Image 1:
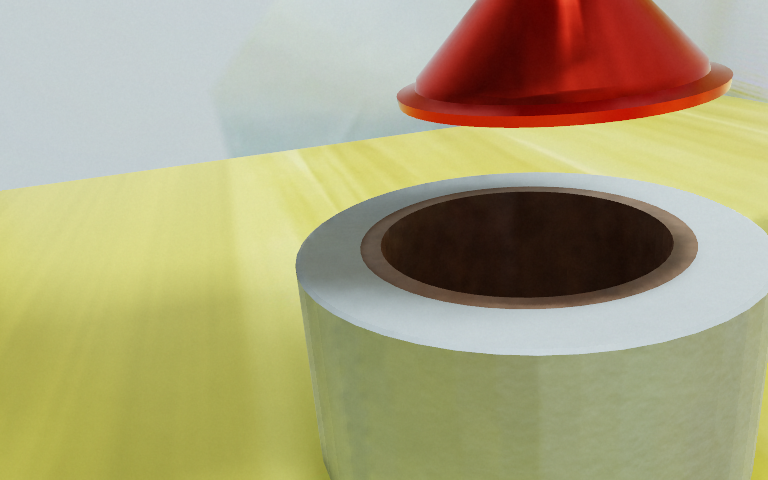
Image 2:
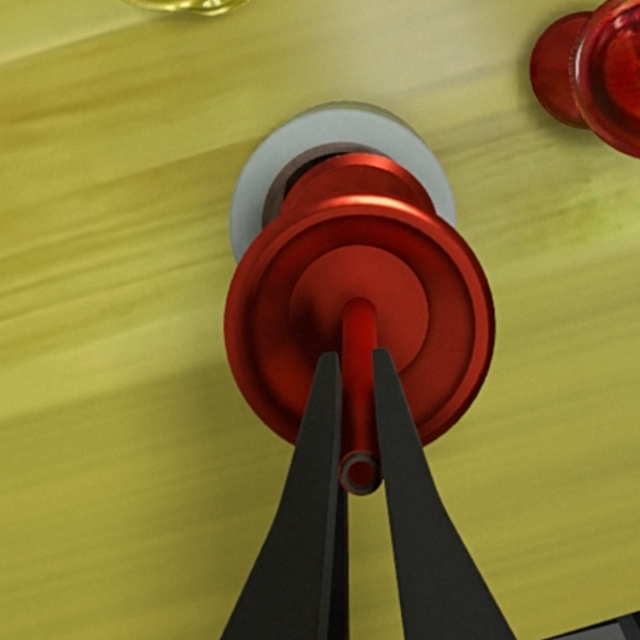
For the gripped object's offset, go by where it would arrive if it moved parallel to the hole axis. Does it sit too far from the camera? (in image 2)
No.
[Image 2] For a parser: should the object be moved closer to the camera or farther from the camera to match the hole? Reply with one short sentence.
It should be moved farther from the camera.
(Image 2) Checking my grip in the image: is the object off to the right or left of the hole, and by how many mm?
Right, 7 mm
